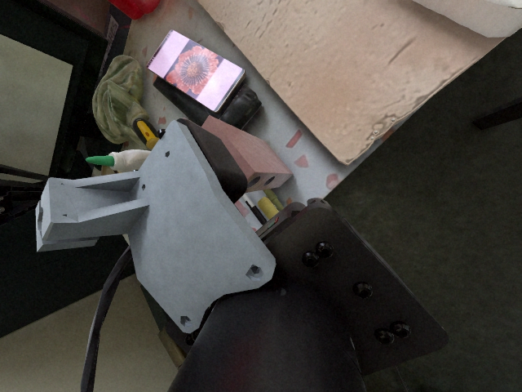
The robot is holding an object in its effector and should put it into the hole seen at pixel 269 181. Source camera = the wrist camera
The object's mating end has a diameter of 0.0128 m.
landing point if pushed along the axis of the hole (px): [255, 192]
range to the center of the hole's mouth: 17.0 cm
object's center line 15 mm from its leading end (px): [270, 211]
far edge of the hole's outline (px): [270, 182]
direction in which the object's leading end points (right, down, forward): [-0.62, -0.76, 0.21]
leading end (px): [261, 199]
